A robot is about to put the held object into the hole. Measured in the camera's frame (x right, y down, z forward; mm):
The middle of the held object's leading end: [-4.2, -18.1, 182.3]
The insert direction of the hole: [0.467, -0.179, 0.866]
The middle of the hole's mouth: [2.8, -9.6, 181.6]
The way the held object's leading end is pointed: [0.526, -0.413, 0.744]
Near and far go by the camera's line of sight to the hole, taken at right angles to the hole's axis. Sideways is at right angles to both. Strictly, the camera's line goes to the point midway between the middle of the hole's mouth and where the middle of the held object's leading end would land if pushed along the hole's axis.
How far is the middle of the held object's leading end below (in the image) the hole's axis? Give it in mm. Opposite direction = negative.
-9.8
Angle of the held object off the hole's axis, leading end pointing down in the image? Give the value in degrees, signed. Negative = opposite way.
-13
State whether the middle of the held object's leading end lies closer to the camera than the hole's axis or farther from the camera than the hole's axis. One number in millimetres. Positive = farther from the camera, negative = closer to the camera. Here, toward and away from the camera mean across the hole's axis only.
4.9
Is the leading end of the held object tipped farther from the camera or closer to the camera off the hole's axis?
closer
